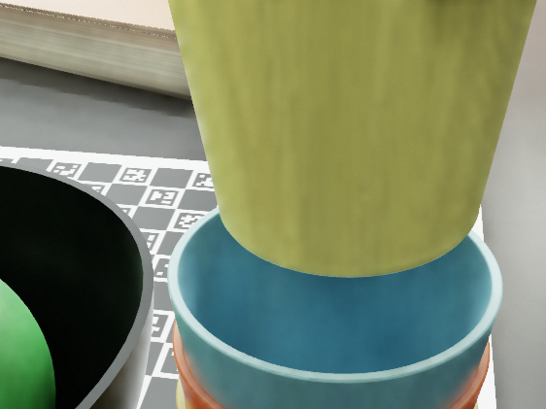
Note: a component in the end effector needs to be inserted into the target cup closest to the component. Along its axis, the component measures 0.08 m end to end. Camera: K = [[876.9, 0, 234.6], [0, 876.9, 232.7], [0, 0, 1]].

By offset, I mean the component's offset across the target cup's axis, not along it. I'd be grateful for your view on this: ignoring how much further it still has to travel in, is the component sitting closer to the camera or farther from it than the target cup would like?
farther
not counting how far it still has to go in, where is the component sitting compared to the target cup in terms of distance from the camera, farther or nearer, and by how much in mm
farther, 1.9 mm
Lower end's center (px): (346,204)
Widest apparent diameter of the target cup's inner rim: 313 px
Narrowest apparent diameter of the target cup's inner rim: 185 px
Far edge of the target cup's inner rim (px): (336,186)
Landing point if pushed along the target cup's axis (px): (343,261)
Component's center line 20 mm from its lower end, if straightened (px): (350,125)
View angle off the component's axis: 57°
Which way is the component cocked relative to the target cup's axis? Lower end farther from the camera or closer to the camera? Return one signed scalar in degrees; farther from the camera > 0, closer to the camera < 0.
1
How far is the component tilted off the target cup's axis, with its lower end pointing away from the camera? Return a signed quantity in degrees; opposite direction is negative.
1
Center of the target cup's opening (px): (332,266)
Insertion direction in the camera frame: [0.03, 0.83, 0.56]
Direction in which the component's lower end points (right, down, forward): [0.06, 0.82, 0.57]
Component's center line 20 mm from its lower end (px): (347,125)
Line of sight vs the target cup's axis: 54°
